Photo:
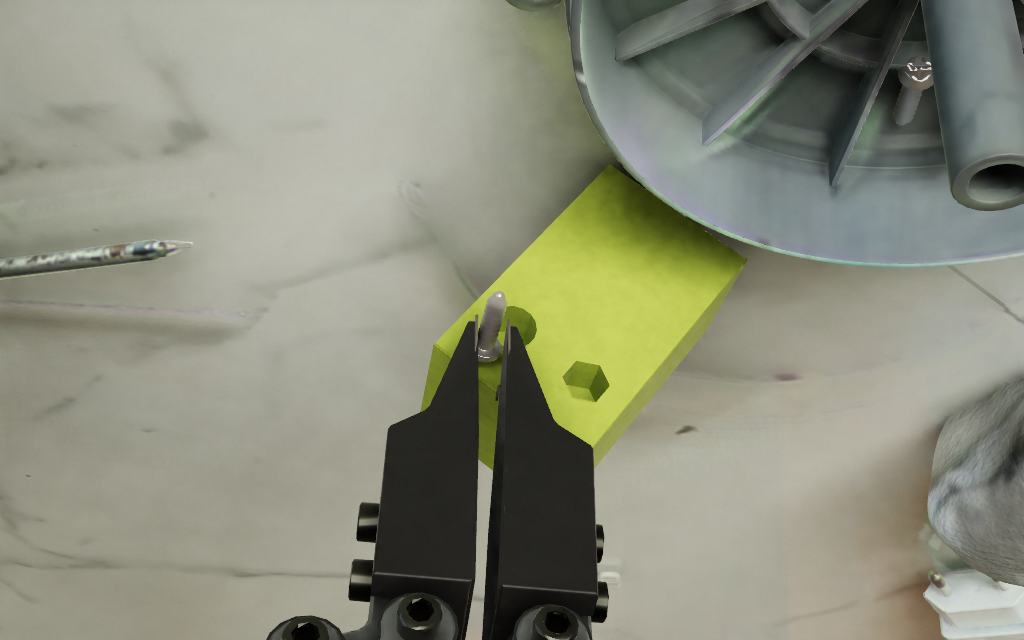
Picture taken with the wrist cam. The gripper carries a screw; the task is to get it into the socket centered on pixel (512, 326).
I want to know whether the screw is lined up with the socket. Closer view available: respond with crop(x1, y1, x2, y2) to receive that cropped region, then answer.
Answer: crop(390, 300, 570, 480)
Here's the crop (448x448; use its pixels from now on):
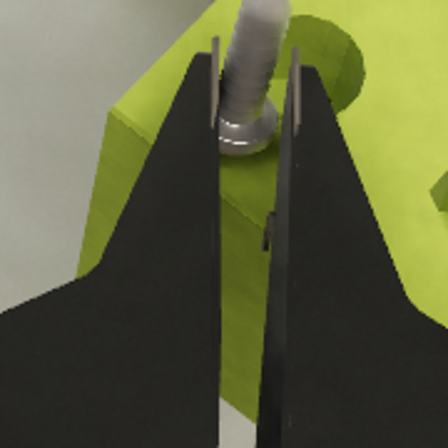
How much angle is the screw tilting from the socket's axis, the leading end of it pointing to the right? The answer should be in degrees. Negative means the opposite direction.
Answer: -1
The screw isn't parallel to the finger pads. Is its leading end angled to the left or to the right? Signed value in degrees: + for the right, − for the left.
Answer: -5
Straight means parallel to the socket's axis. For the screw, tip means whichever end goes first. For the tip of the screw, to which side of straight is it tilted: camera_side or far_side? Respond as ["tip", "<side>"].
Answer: ["tip", "camera_side"]
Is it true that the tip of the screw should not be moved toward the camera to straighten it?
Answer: Yes
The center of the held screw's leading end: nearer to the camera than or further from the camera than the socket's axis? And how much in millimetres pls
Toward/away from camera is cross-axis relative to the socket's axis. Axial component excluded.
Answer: 8 mm nearer
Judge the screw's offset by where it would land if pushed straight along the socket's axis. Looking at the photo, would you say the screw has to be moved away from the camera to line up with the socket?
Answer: Yes
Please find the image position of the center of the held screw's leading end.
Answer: (229, 131)
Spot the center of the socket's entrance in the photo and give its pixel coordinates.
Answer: (305, 66)
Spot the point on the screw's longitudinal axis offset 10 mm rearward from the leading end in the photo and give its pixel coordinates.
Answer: (259, 32)
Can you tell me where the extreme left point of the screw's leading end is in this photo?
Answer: (187, 118)
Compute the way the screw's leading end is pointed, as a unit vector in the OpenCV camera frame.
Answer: [-0.21, 0.68, 0.70]
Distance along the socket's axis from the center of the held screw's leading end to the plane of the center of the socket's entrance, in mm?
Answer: 2 mm
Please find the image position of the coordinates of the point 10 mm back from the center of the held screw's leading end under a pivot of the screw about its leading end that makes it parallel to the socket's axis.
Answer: (249, 58)
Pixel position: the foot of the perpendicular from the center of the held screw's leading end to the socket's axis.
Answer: (309, 53)
